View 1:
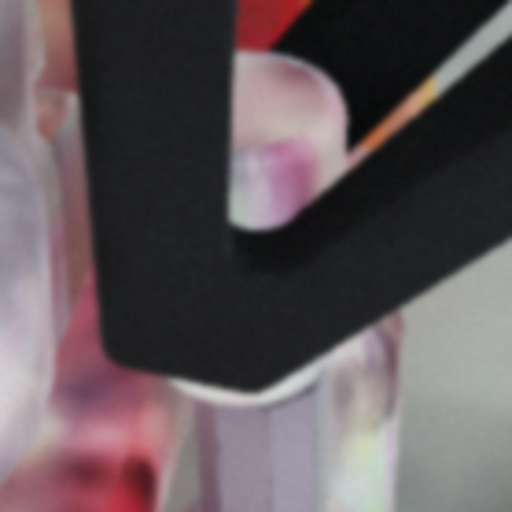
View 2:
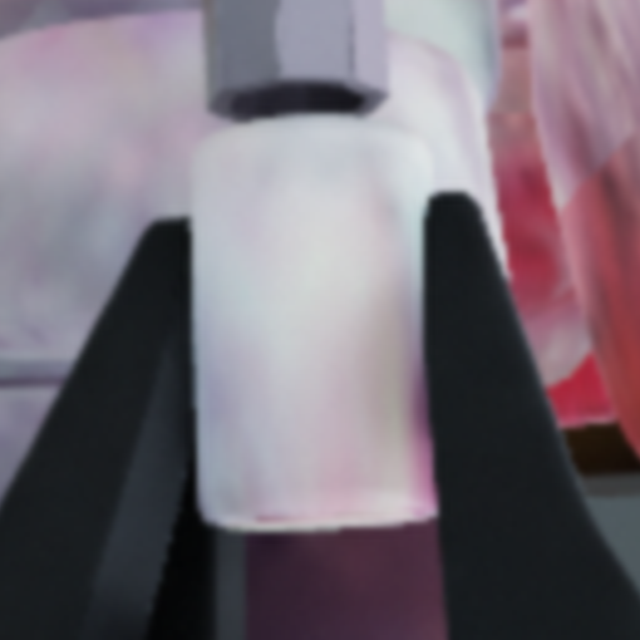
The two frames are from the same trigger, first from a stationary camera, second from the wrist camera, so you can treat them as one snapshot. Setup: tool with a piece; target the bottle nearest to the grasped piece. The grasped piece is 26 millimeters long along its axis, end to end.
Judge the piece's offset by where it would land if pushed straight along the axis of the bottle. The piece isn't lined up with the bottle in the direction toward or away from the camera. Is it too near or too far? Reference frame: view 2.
Too far

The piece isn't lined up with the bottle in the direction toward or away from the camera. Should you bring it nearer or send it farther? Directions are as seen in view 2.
Nearer

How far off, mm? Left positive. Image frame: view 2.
-0.7 mm

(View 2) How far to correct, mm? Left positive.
0.7 mm

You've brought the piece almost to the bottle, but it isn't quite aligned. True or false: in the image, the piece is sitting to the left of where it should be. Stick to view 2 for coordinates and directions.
False

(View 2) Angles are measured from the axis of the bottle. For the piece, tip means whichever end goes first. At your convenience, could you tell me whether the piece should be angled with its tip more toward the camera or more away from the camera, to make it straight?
Toward

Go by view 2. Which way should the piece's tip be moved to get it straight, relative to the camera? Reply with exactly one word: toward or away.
toward
